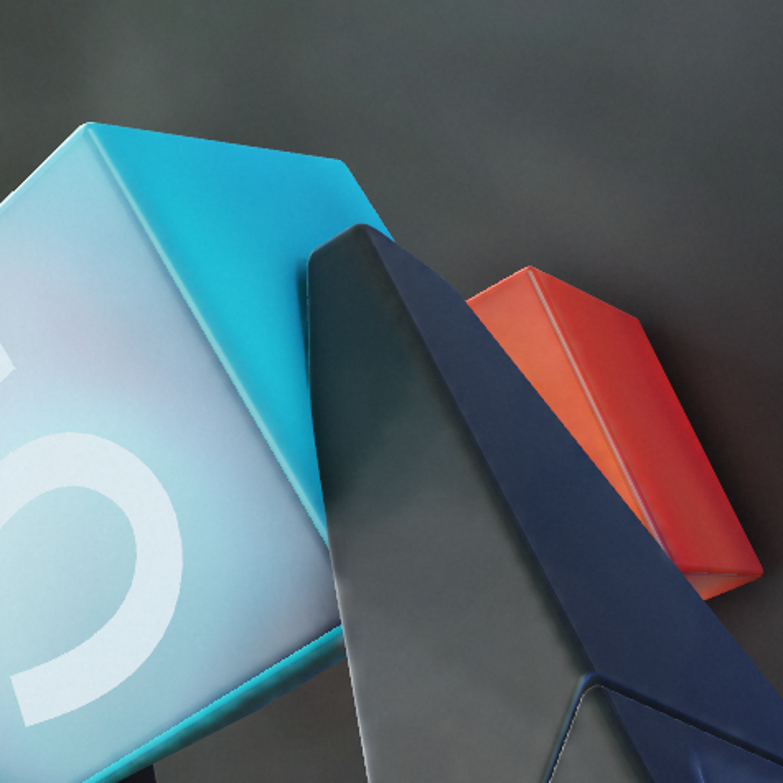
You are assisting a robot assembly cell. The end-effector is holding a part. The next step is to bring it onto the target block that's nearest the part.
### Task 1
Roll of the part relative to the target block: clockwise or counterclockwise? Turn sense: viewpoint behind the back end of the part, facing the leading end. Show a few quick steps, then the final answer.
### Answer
Across its leading end, its midline runs from (200,275) to (403,624)
Matched to the target block, that would run from (213,265) to (388,632)
So it's rolled about 5° counterclockwise
So: counterclockwise

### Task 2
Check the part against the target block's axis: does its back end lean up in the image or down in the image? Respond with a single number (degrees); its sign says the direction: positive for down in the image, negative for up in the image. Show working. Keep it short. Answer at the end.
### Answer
Leading end at (297,442)
20 mm back along its center line: (137,474)
If it were straight, that would be at (128,411)
The difference has a component of 61.1 px down in the image
At about 16.27 px/mm, that's 61.1 / 16.27 = 3.8 mm
Its back end leans asin(3.8 / 20) = 11° that way, so its leading end points up in the image
So: +11

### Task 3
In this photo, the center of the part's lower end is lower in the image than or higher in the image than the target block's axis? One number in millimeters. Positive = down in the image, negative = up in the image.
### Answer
-0.8

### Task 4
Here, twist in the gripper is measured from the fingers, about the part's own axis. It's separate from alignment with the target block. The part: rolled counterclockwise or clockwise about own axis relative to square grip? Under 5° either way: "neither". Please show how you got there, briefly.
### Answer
Across its leading end, its midline runs from (200,275) to (403,624)
Square in the fingers, that would run from (218,262) to (381,635)
So it's rolled about 8° counterclockwise
So: counterclockwise

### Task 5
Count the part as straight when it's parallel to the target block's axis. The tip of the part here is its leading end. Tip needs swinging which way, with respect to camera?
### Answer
Toward the camera.

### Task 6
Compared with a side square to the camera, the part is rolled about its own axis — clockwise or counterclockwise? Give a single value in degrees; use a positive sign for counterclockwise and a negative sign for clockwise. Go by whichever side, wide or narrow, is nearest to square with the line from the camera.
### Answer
+21

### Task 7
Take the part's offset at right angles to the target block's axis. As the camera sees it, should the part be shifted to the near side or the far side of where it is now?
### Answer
the far side

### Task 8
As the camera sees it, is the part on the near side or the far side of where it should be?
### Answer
the near side

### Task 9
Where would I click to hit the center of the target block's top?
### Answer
(453,480)

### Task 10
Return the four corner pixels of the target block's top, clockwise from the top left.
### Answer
(271,407), (531,259), (678,571), (377,698)

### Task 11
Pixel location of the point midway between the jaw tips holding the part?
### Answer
(165,396)

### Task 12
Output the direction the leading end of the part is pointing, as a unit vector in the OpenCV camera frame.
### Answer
[0.56, -0.03, 0.82]

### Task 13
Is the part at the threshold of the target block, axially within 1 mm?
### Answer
no

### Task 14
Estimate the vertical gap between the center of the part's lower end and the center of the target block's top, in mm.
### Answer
30.0 mm

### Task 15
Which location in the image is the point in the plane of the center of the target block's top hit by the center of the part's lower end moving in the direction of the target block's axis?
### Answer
(469,474)

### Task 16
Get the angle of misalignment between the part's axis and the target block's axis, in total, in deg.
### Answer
11°
